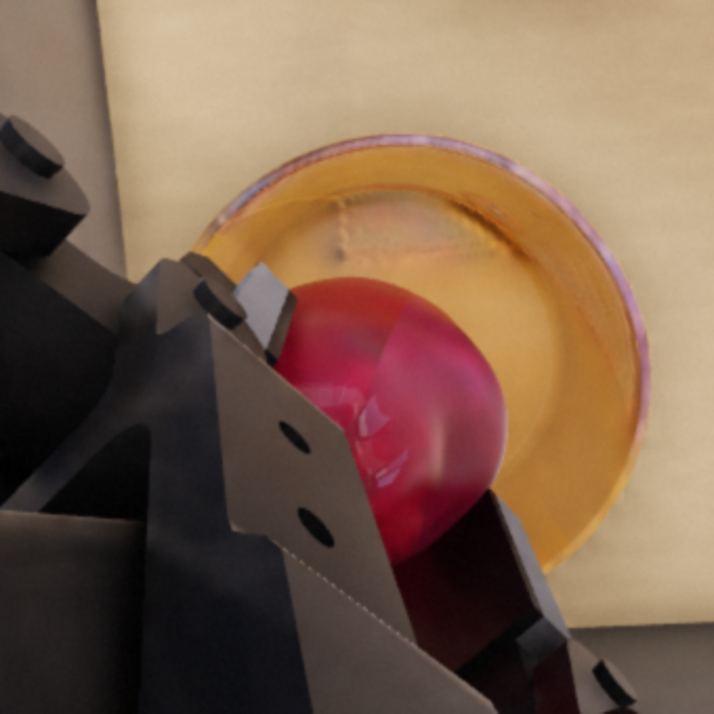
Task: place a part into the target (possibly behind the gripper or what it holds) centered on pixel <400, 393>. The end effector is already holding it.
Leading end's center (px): (349, 410)
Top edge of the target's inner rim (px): (403, 145)
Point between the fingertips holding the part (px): (336, 453)
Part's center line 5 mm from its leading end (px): (344, 418)
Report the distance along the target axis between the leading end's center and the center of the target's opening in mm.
Unclear from nearly end-on: about 5 to 21 mm. A side view would settle it.
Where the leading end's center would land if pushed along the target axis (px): (351, 397)
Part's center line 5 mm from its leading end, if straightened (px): (347, 418)
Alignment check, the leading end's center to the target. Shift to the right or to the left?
Right
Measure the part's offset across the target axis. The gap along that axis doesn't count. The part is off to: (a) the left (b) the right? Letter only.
a
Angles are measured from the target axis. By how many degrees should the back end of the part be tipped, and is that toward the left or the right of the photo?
5°, toward the right.
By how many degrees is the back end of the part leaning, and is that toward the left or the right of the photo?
5°, toward the left.
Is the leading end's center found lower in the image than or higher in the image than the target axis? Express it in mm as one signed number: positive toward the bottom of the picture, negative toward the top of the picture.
1
